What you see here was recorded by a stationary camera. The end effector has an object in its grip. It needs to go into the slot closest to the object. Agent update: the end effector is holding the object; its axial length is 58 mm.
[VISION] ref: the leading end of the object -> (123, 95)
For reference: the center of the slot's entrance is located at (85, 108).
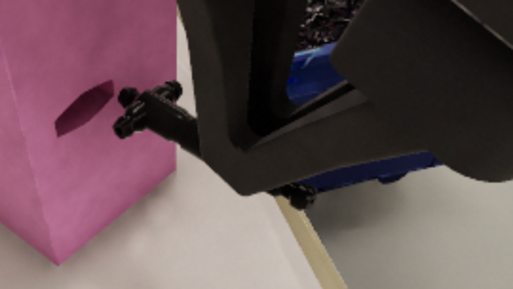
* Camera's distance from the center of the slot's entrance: 17.3 cm

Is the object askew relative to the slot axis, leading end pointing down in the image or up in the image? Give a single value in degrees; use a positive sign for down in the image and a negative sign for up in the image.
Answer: -2

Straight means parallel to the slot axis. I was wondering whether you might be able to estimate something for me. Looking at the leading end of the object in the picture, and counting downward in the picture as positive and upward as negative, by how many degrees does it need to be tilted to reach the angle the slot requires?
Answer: +2°
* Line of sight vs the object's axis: 54°

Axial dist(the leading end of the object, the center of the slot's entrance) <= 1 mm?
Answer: No

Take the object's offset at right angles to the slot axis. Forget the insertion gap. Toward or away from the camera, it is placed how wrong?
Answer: Too far away from the camera

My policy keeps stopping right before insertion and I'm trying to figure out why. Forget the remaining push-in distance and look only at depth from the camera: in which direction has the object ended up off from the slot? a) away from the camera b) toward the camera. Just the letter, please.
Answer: a
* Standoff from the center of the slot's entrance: 9 mm
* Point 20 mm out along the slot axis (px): (138, 137)
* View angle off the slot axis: 51°
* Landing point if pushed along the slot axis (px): (100, 83)
